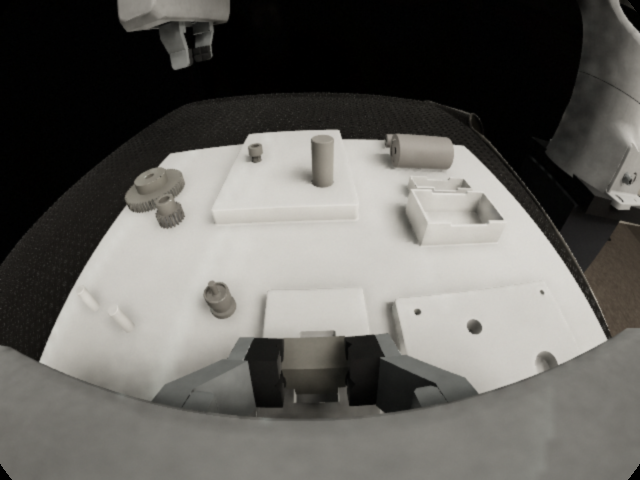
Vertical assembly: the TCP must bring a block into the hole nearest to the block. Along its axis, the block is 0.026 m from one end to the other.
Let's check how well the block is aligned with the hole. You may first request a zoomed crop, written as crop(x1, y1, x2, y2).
crop(260, 330, 360, 430)
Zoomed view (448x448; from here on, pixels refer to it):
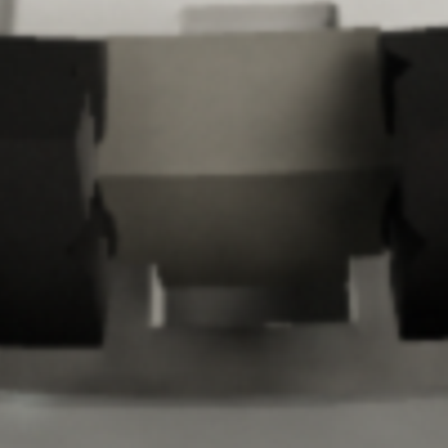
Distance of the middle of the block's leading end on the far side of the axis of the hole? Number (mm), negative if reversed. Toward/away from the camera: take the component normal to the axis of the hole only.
2
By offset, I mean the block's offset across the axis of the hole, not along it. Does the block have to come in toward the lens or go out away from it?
in
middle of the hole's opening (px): (253, 274)
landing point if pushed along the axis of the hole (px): (254, 258)
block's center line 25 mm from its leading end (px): (243, 106)
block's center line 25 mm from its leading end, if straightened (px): (244, 152)
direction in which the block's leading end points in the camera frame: [0.02, 0.82, 0.57]
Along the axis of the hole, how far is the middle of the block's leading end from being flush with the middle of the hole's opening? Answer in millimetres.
Unclear when looking along the axis: roughly 0 to 12 mm. A look from the side would settle it.
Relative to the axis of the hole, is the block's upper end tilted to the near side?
no
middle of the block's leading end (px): (253, 246)
